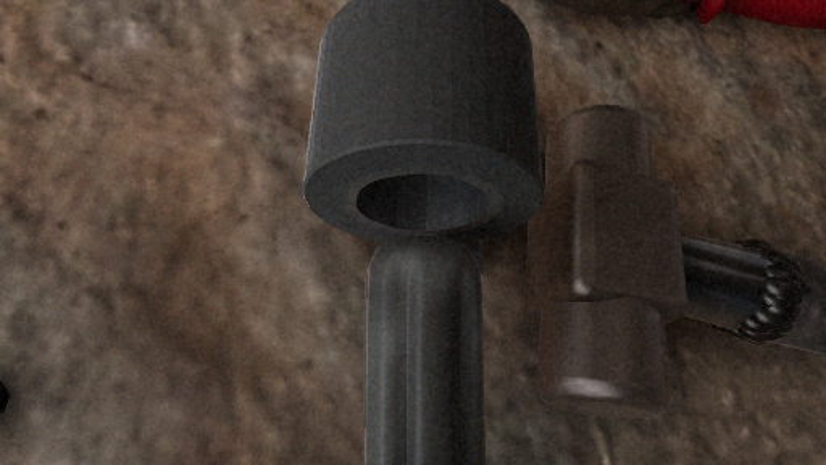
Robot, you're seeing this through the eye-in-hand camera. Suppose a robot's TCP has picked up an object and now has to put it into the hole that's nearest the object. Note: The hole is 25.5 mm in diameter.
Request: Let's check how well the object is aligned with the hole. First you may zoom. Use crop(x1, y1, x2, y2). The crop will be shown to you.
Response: crop(210, 15, 660, 465)
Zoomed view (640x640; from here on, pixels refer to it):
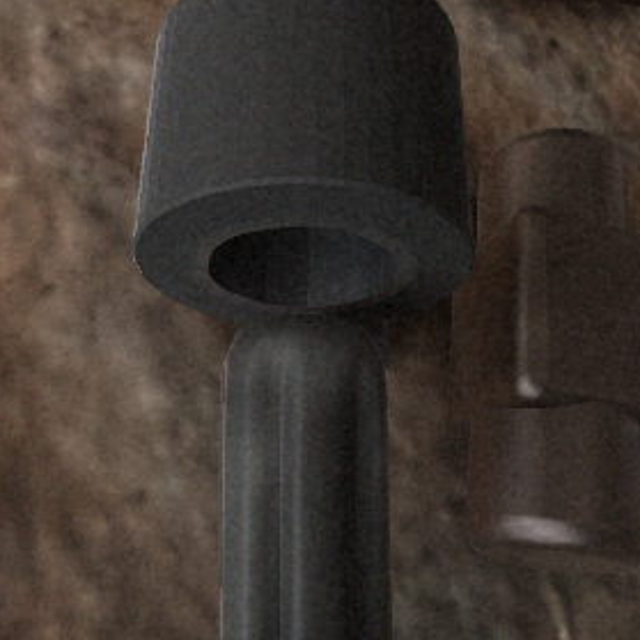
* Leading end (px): (302, 325)
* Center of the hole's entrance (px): (302, 271)
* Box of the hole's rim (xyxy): [208, 225, 398, 307]
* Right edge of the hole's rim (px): (398, 273)
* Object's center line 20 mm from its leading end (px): (303, 477)
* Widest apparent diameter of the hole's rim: 190 px
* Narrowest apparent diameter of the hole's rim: 81 px
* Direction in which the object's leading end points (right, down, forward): [0.00, -0.92, 0.38]
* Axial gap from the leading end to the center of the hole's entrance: 6.8 mm
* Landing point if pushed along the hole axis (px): (303, 279)
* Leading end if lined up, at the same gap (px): (301, 318)
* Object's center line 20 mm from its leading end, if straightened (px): (299, 477)
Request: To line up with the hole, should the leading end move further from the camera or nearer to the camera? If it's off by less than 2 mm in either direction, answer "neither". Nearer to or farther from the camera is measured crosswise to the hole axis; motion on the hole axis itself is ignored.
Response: Nearer
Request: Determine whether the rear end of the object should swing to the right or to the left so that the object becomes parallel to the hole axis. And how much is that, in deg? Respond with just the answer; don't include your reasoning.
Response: 1° left
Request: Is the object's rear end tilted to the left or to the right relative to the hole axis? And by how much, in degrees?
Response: 1° right
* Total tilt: 2°
